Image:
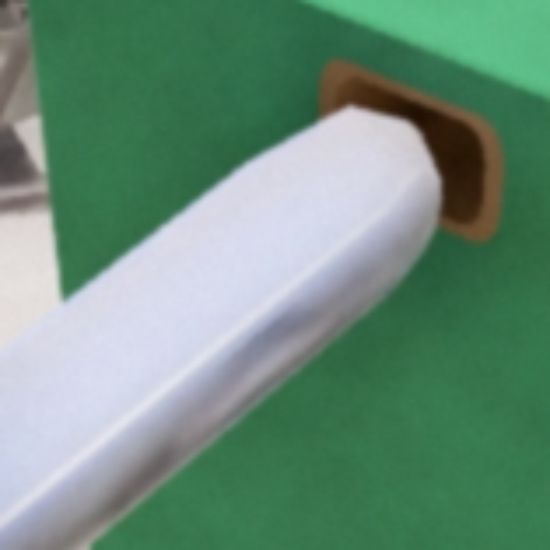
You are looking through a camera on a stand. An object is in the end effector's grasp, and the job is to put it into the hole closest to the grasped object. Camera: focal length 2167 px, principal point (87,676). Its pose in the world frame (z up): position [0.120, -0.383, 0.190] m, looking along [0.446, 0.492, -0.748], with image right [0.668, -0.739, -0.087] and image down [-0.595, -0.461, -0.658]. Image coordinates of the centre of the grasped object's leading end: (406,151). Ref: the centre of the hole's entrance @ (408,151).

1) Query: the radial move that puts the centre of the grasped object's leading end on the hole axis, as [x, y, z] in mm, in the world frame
[0.0, 0.3, -0.5]
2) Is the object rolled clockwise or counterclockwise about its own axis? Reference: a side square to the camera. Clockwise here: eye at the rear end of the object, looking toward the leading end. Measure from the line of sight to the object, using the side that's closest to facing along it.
counterclockwise
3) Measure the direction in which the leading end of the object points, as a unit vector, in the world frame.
[1.00, -0.02, 0.02]
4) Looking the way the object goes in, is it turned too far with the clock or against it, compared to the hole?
With it
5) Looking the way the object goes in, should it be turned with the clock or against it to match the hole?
Against it
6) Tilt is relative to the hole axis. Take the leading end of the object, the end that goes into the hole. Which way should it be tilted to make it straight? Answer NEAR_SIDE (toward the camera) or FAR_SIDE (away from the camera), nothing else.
FAR_SIDE
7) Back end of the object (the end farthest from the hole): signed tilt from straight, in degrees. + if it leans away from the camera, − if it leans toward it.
2°
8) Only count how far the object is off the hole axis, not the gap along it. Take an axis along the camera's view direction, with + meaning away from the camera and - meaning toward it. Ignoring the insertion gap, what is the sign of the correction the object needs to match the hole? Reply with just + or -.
+
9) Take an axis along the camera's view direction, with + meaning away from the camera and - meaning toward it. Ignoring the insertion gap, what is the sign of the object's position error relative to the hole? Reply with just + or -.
-
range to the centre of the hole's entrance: 17.5 cm
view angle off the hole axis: 48°
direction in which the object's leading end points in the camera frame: [0.68, -0.60, 0.42]
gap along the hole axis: 0.7 mm
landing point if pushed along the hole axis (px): (411,146)
